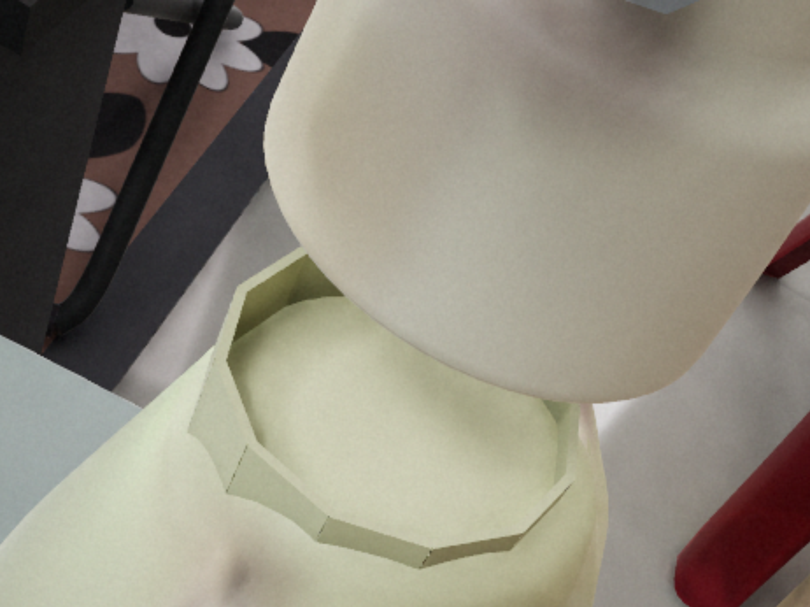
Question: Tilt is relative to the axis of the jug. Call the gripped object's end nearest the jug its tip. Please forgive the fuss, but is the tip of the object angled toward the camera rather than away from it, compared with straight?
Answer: Yes
